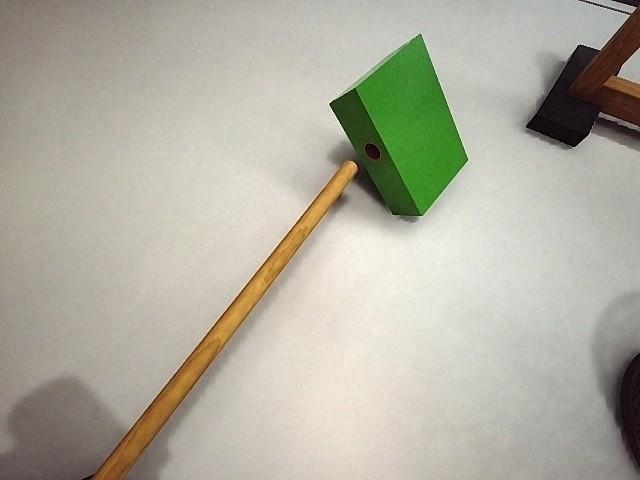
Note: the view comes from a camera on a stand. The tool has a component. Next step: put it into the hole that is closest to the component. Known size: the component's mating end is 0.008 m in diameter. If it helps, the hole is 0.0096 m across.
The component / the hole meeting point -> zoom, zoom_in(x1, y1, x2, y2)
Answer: zoom_in(290, 110, 390, 210)
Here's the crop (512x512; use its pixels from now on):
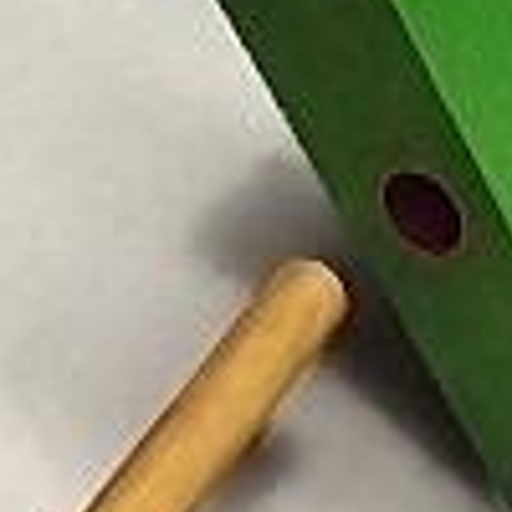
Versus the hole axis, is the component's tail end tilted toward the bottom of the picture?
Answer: Yes
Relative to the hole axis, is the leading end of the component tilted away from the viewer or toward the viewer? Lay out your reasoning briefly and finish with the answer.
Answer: Leading end at [318, 283]
20 mm back along its center line: [207, 425]
If it were straight, that would be at [185, 412]
The difference has a component of 4.6 px toward the viewer
At about 4.78 px/mm, that's 4.6 / 4.78 = 1.0 mm
Its tail end leans asin(1.0 / 20) = 3° that way, so its leading end points away from the viewer
=> Away
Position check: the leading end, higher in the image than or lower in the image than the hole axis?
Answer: Higher
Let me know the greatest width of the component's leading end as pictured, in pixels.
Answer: 81 px
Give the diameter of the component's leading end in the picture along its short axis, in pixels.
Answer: 50 px
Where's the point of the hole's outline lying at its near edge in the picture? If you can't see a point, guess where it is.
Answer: [445, 191]
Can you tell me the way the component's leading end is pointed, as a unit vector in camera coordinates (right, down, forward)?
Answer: [0.56, -0.76, 0.34]
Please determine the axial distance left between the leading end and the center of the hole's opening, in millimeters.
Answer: 13.9 mm
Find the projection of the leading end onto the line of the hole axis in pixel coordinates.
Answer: [337, 296]
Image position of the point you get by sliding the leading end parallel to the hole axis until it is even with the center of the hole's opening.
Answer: [403, 201]
